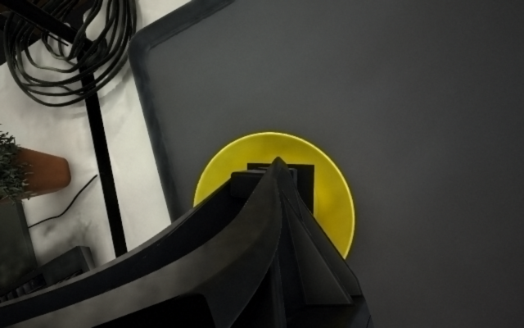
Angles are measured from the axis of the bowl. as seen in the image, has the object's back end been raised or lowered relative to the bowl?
it's been lowered.
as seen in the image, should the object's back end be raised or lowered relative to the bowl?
it should be raised.
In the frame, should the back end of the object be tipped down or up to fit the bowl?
up
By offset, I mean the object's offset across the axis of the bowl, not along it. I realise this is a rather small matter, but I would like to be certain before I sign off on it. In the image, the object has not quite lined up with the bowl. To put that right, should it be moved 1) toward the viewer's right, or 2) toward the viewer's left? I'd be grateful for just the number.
2
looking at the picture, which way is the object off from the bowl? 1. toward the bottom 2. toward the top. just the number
2
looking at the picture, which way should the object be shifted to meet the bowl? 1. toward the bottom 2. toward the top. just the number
1
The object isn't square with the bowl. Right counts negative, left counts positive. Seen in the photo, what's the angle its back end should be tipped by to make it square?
-12°
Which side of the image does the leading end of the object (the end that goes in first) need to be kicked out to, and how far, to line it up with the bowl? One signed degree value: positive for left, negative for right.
12°
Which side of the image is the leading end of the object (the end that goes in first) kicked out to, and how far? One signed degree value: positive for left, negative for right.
-12°
